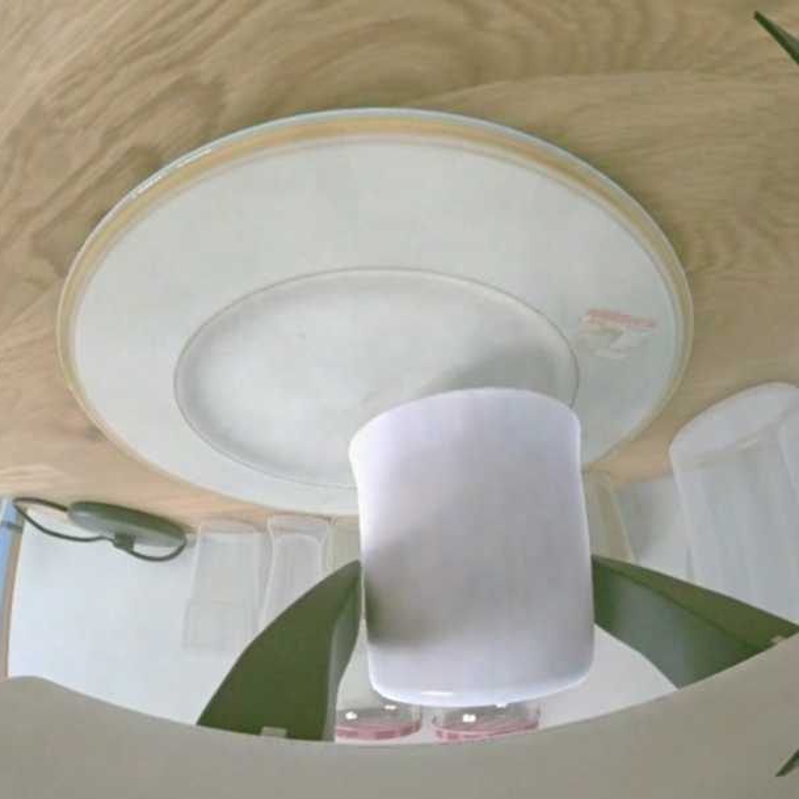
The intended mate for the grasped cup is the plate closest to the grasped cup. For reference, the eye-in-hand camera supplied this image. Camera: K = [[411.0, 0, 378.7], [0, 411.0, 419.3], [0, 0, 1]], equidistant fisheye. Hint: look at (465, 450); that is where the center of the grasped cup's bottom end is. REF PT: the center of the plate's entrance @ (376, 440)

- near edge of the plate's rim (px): (300, 163)
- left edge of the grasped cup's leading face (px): (351, 457)
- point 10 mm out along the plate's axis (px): (376, 462)
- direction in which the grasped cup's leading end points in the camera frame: [-0.01, -0.87, 0.49]
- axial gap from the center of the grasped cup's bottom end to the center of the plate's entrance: 15.3 mm
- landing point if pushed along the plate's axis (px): (461, 414)
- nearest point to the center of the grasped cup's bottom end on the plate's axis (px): (376, 474)
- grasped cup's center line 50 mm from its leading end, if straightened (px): (479, 589)
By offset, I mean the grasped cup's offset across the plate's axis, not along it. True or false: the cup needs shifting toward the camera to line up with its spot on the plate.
False
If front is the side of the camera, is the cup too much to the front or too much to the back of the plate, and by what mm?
Too much to the front, 17.4 mm.
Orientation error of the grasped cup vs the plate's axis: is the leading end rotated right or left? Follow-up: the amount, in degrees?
right, 1 degree
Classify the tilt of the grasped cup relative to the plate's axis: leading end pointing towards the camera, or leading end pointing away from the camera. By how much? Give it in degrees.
away, 1 degree
